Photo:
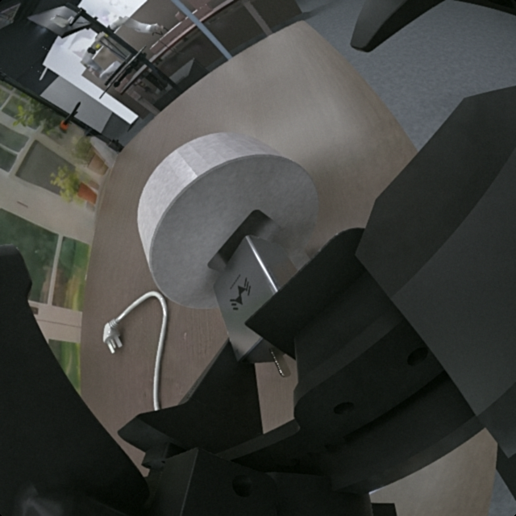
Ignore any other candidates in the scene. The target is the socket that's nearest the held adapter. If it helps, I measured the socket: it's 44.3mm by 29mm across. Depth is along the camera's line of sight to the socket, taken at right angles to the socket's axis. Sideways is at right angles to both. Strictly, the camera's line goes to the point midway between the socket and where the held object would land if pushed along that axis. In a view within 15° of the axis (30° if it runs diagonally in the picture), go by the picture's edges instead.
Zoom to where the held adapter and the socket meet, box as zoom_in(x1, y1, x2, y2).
zoom_in(130, 130, 360, 360)
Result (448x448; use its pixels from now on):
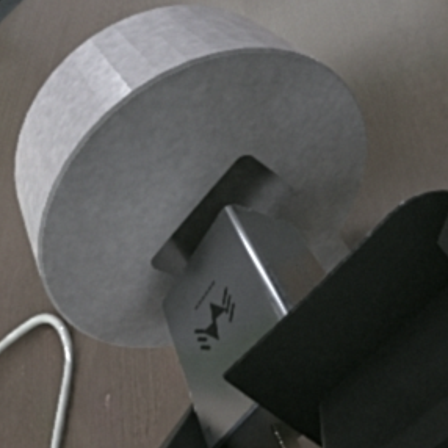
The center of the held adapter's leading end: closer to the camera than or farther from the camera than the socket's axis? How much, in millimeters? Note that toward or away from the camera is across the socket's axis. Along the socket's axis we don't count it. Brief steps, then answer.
Leading end at (227, 267), socket at (224, 225)
Gap along the axis ≈ 8.3 mm
Pushed straight in, it lands at (214, 249)
Its miss has a component of 13.5 px farther from the camera
Scale that way ≈ 2.05 px/mm
Offset = 13.5 / 2.05 = 6.6 mm
Answer: farther, 6.6 mm
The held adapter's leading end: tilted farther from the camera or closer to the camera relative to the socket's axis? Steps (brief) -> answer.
If it were straight, the held adapter would be seen about 54° from end-on
It's seen about 46° from end-on
Its back end leans 54 - 46 = 8° closer to the camera, so its leading end points farther from the camera
Answer: farther
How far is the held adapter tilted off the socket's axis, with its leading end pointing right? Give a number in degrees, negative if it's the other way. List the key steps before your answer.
Leading end at (227, 267)
50 mm back along its center line: (291, 403)
If it were straight, that would be at (321, 397)
The difference has a component of 25.6 px left
At about 4.06 px/mm, that's 25.6 / 4.06 = 6.3 mm
Its back end leans asin(6.3 / 50) = 7° that way, so its leading end points right
Answer: 7
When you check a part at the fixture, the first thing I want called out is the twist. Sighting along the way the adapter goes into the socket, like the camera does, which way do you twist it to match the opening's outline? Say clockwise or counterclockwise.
clockwise
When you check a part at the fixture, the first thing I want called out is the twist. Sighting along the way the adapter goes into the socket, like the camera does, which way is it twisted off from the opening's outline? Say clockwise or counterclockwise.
counterclockwise
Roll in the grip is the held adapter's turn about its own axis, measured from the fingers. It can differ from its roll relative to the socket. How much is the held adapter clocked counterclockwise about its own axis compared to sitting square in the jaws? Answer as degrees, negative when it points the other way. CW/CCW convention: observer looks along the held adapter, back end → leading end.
10
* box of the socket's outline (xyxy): [145, 150, 296, 287]
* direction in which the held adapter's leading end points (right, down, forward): [-0.34, -0.63, 0.70]
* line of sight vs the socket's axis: 50°
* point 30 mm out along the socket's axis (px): (276, 294)
